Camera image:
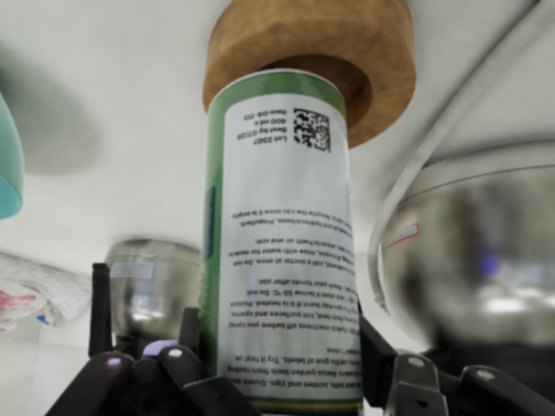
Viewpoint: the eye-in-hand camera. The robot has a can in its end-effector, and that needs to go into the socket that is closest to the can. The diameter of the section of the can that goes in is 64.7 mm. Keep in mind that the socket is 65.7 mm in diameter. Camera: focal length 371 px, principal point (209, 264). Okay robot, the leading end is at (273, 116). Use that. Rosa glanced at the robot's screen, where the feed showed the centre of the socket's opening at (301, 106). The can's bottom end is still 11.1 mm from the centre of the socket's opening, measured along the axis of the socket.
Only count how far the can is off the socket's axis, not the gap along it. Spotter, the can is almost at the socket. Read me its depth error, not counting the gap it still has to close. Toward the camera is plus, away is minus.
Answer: +7.4 mm

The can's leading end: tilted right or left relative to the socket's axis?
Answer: left
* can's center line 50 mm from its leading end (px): (274, 212)
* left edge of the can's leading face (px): (208, 121)
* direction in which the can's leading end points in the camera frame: [0.04, -0.97, 0.25]
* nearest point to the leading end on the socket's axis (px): (301, 125)
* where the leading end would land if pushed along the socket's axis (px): (275, 97)
